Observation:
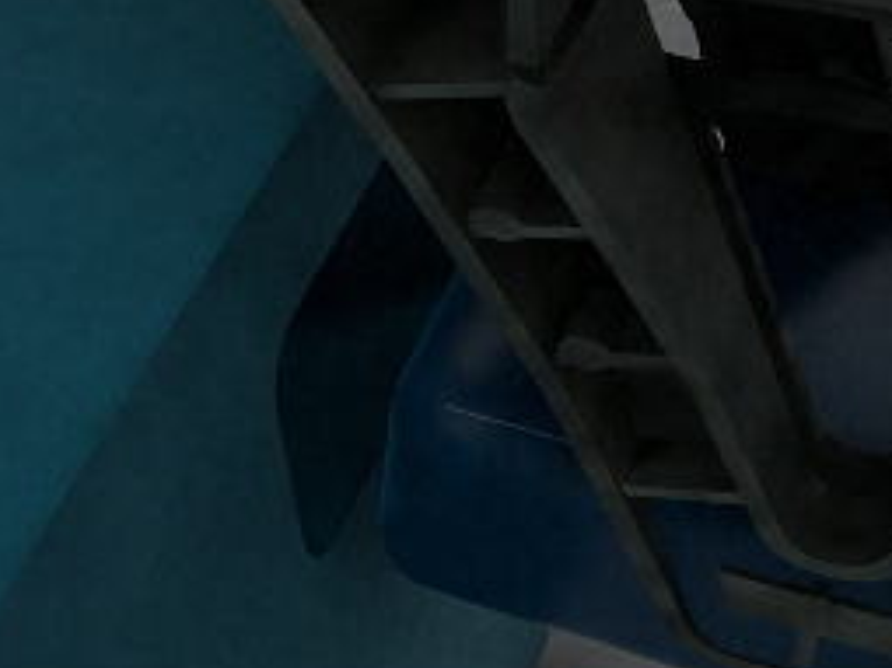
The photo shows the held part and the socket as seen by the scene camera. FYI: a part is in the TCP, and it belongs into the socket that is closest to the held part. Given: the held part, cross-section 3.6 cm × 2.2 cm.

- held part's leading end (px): (446, 336)
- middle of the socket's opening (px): (378, 315)
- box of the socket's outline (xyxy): [266, 56, 468, 586]
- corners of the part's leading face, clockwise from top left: (526, 111), (500, 289), (363, 568), (380, 393)
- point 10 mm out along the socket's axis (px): (507, 333)
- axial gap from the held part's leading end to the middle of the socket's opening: 5.0 mm
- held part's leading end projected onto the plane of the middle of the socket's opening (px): (383, 327)
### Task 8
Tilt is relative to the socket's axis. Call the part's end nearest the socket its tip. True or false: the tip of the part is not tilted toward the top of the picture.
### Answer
False
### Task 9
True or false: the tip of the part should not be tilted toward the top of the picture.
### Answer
True
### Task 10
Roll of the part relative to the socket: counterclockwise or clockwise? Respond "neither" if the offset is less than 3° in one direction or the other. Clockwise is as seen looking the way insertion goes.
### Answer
neither
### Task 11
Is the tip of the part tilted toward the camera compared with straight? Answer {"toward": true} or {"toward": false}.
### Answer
{"toward": true}
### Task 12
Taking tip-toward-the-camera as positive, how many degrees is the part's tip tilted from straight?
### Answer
8 degrees
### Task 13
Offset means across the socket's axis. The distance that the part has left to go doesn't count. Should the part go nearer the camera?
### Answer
Yes
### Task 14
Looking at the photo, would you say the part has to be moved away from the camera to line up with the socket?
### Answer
No
